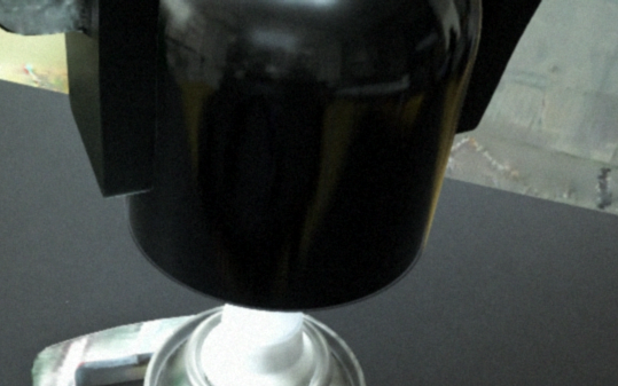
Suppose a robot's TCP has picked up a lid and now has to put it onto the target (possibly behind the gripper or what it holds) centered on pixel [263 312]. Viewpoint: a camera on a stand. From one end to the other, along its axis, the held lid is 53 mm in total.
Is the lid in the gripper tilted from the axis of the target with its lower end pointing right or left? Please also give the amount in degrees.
0°
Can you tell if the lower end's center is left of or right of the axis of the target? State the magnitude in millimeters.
right, 0.7 mm
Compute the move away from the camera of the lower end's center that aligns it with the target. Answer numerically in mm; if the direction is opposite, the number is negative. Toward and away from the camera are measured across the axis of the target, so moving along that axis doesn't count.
+0.3
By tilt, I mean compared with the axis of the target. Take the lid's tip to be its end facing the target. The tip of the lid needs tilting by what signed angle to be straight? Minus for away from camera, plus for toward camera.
-2°
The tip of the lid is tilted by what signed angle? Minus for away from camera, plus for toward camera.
+2°
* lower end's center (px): [277, 207]
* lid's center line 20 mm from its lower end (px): [287, 104]
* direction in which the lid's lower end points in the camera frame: [-0.08, 0.74, 0.67]
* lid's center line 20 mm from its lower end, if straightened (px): [288, 106]
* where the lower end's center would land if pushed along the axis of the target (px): [266, 313]
